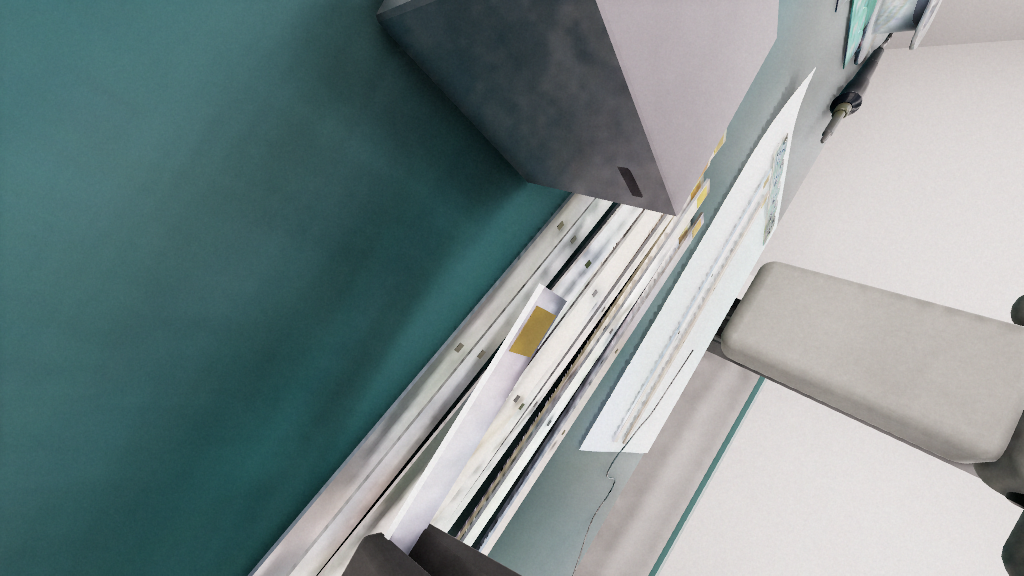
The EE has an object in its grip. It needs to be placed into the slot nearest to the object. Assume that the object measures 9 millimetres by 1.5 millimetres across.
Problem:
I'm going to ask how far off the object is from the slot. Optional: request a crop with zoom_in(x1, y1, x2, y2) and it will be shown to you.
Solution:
zoom_in(360, 30, 760, 430)
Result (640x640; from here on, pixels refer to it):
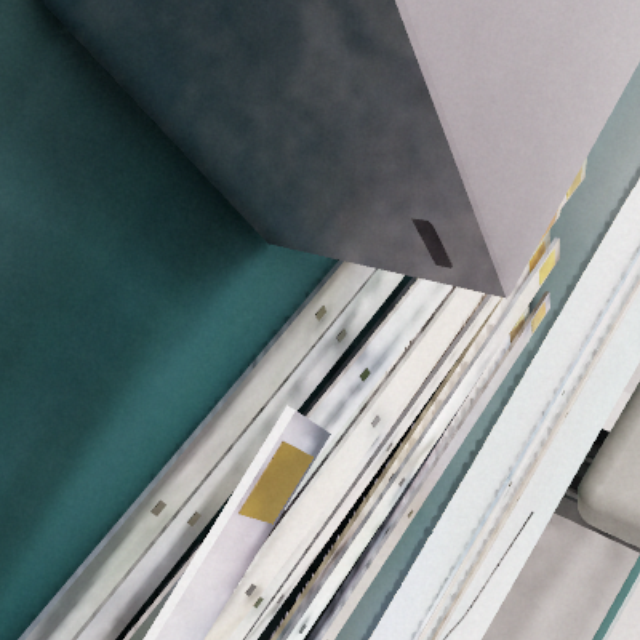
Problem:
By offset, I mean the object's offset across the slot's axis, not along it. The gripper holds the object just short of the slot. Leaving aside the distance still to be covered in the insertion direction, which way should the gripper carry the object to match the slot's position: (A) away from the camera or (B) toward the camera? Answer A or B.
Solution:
A
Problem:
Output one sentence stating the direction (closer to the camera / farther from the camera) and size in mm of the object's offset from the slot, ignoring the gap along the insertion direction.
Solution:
The object is 2.0 mm closer to the camera.
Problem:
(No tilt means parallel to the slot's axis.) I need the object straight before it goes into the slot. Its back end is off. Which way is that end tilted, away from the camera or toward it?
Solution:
Away from the camera.
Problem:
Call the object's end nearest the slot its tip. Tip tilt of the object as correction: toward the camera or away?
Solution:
As correction, the tip should be tilted 2° away from the camera.
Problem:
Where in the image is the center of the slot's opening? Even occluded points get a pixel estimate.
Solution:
(433,244)
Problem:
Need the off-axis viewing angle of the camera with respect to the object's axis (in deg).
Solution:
89
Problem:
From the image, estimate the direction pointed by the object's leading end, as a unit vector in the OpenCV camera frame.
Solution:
[0.52, -0.85, -0.03]
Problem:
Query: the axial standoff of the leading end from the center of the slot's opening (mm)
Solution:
25.4
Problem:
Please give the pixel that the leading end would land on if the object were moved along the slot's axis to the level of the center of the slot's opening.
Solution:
(417,228)
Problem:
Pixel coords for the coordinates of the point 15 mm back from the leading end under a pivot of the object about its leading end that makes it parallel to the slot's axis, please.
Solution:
(247,533)
